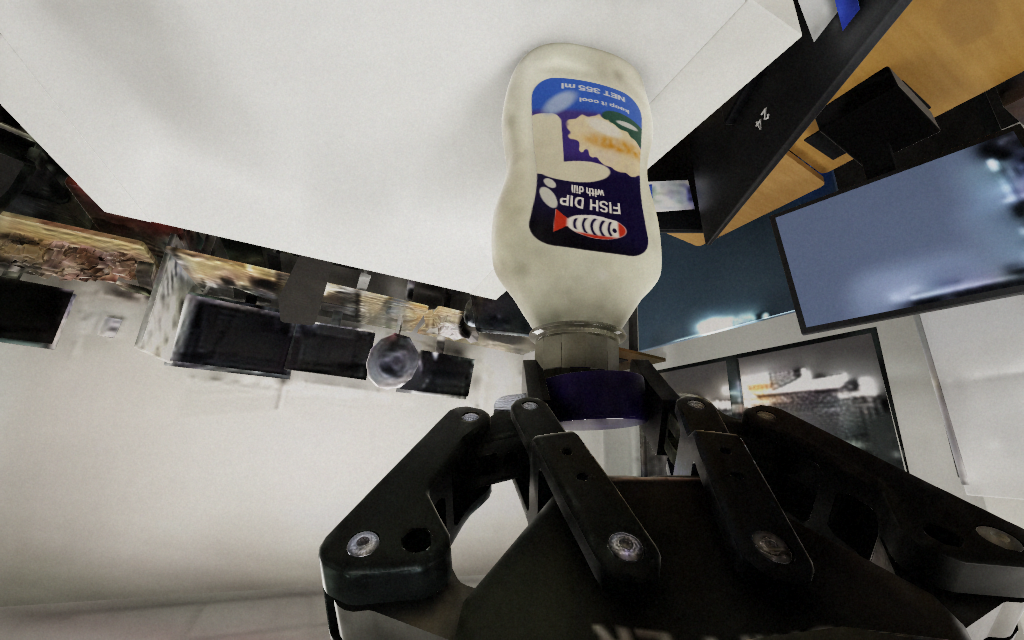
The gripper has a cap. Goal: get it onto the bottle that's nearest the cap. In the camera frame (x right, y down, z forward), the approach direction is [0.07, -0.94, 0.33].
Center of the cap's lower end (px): [589, 381]
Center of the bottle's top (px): [576, 376]
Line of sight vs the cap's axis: 78°
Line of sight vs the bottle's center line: 79°
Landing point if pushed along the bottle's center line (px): [590, 373]
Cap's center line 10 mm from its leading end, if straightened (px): [589, 407]
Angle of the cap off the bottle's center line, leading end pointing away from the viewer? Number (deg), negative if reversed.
1
